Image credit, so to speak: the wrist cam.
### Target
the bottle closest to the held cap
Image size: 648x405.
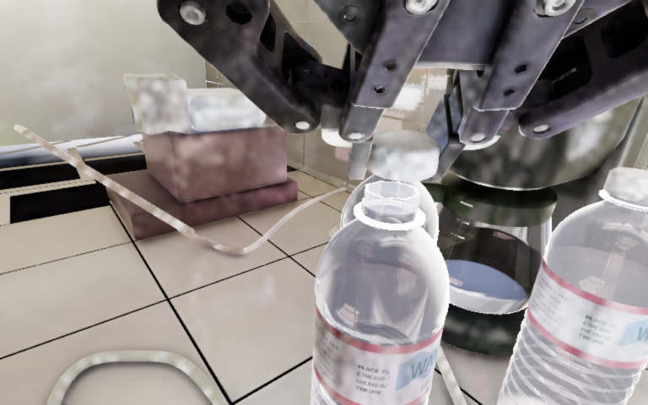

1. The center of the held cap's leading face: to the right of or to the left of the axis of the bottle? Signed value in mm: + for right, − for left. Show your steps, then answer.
Leading end at x=399, y=165, bottle at x=391, y=189
Gap along the axis ≈ 10.8 mm
Pushed straight on, it lands at x=396, y=189
Its miss has a component of 4.9 px right
Scale that way ≈ 2.35 px/mm
Offset = 4.9 / 2.35 = 2.1 mm
Answer: 2.1

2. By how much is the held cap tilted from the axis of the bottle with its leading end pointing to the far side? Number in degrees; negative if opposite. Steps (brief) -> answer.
Leading end at x=399, y=165
10 mm back along its center line: x=403, y=143
If it were straight, that would be at x=402, y=142
The difference has a component of 0.8 px to the near side
At about 0.51 px/mm, that's 0.8 / 0.51 = 1.6 mm
Its tail end leans asin(1.6 / 10) = 9° that way, so its leading end points to the far side
Answer: 9
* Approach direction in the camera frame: [-0.04, 0.92, 0.38]
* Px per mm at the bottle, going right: 2.3
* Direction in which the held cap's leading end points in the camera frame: [-0.02, 0.86, 0.51]
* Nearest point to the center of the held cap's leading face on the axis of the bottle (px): x=394, y=165
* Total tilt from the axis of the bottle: 9°
